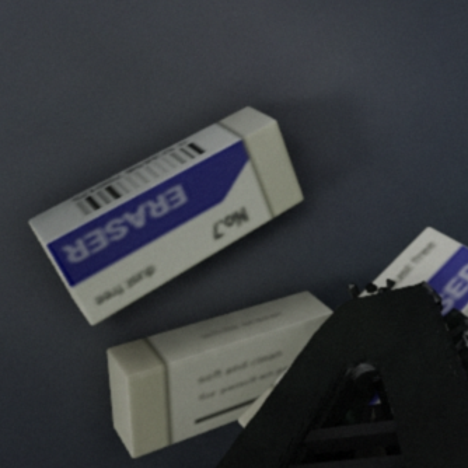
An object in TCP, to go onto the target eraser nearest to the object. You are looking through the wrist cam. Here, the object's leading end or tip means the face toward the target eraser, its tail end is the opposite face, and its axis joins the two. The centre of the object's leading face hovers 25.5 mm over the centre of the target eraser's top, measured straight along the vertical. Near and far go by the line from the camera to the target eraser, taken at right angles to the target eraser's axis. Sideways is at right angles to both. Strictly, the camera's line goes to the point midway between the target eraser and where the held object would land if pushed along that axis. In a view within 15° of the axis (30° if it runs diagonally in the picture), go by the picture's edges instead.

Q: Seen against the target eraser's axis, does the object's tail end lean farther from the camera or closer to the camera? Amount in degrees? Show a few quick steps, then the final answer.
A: If it were straight, the object would be seen about 46° from end-on
It's seen about 47° from end-on
Its tail end leans 47 - 46 = 1° farther from the camera, so its leading end points closer to the camera
So: farther, 1°
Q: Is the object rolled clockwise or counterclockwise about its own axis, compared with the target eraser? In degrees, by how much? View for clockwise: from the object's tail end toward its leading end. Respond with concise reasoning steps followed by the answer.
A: Across its leading end, its midline runs from [253, 436] to [439, 245]
Matched to the target eraser, that would run from [240, 417] to [447, 265]
So it's rolled about 13° counterclockwise
So: counterclockwise, 13°
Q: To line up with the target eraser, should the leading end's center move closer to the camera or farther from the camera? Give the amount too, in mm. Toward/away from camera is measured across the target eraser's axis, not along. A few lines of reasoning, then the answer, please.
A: Leading end at [351, 335], target eraser at [188, 220]
Gap along the axis ≈ 25.5 mm
Pushed straight on, it lands at [273, 271]
Its miss has a component of 97.8 px farther from the camera
Scale that way ≈ 4.73 px/mm
Offset = 97.8 / 4.73 = 20.7 mm
So: closer, 20.7 mm
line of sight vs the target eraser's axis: 31°
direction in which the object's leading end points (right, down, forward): [-0.61, -0.30, 0.74]
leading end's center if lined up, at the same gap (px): [260, 283]
